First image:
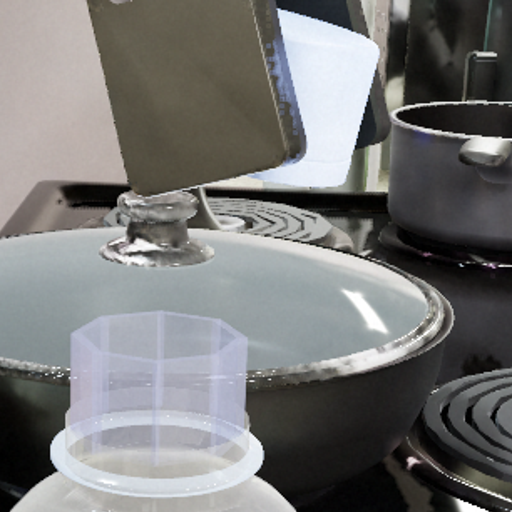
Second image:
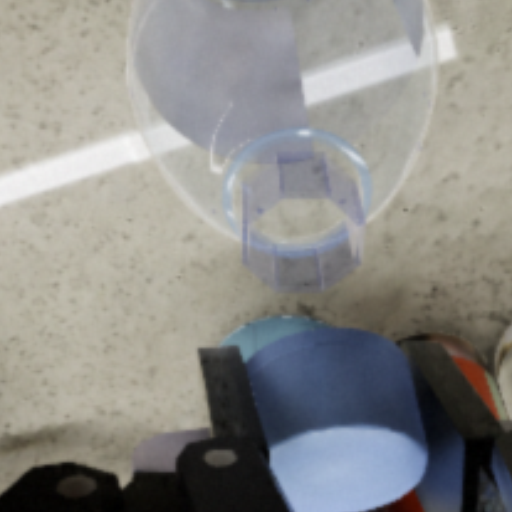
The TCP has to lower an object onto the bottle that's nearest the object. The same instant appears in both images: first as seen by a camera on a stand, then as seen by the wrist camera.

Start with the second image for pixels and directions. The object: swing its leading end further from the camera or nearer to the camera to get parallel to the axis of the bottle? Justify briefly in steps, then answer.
If it were straight, the object would be seen about 43° from end-on
It's seen about 56° from end-on
Its back end leans 56 - 43 = 13° further from the camera, so its leading end points nearer to the camera
Final answer: Further

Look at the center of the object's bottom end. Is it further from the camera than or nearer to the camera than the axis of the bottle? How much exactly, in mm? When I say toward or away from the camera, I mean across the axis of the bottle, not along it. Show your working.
The second image: leading end at (322, 380), bottle at (302, 244)
The first image: leading end at (236, 152), bottle at (159, 335)
Let g be the gap along the axis, d the offset away from the second image's camera, and s the offset to the right in the second image
s ≈ 0.3 mm
In the second image it looks 23.7 mm out along the axis: 0.58 g + 0.82 d = 23.7
In the first image it looks 24.9 mm out along the axis: 0.95 g - 0.07 d + 0.29 s = 24.9
Solving: g = 26.8 mm, d = 9.9 mm
Final answer: 9.9 mm further

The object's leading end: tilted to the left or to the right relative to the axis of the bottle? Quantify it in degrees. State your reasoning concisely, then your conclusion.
Leading end at (322, 380)
10 mm back along its center line: (330, 429)
If it were straight, that would be at (327, 421)
The difference has a component of 1.5 px to the right
At about 6.08 px/mm, that's 1.5 / 6.08 = 0.2 mm
Its back end leans asin(0.2 / 10) = 1° that way, so its leading end points to the left
Final answer: 1 degree left
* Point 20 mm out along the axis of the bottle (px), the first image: (162, 196)
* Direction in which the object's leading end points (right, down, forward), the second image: [-0.03, -0.74, 0.67]
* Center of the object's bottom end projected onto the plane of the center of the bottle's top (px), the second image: (309, 286)
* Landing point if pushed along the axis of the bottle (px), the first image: (230, 341)

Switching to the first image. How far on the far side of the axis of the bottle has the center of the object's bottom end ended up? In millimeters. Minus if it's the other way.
-1.9
